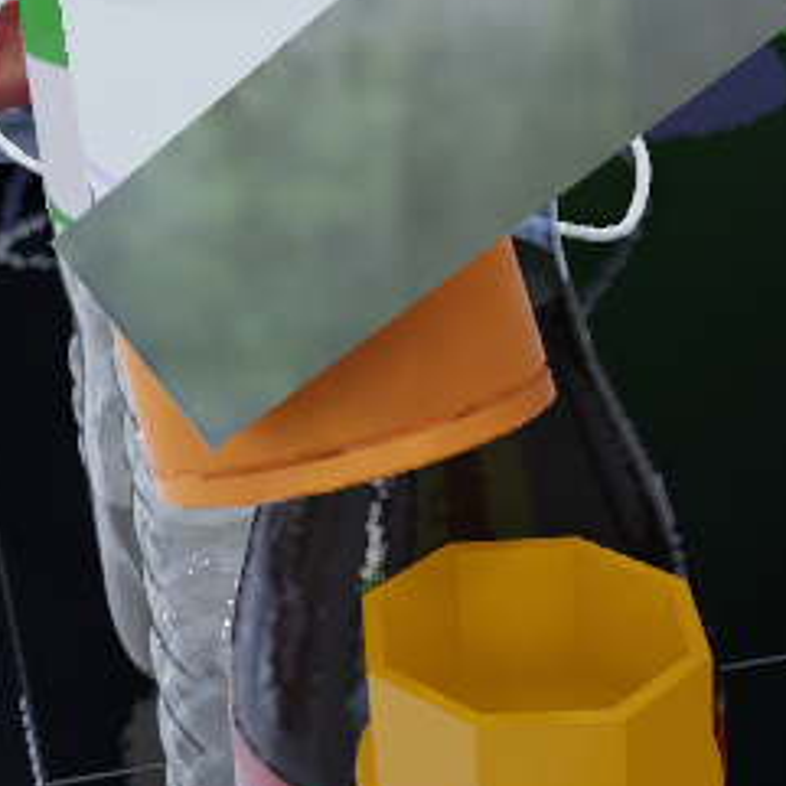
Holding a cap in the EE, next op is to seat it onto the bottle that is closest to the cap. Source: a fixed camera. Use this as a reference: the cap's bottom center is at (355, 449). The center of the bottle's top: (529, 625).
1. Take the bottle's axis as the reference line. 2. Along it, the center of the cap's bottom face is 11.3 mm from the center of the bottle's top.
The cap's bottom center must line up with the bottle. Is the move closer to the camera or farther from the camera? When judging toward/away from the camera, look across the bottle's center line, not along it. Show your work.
Bottom at (355, 449), bottle at (529, 625)
Gap along the axis ≈ 11.3 mm
Pushed straight on, it lands at (365, 569)
Its miss has a component of 60.7 px farther from the camera
Scale that way ≈ 6.9 px/mm
Offset = 60.7 / 6.9 = 8.8 mm
=> Closer

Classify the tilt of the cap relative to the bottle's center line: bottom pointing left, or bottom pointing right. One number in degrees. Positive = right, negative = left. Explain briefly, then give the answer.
Bottom at (355, 449)
10 mm back along its center line: (321, 330)
If it were straight, that would be at (345, 337)
The difference has a component of 26.1 px left
At about 12.78 px/mm, that's 26.1 / 12.78 = 2.0 mm
Its tail end leans asin(2.0 / 10) = 12° that way, so its bottom points right
=> 12

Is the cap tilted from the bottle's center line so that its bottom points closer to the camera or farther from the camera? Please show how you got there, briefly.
If it were straight, the cap would be seen about 61° from end-on
It's seen about 80° from end-on
Its tail end leans 80 - 61 = 19° farther from the camera, so its bottom points closer to the camera
=> Closer
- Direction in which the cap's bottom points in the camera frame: [0.28, 0.96, 0.04]
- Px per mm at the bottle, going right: 13.4
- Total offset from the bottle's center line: 15.3 mm
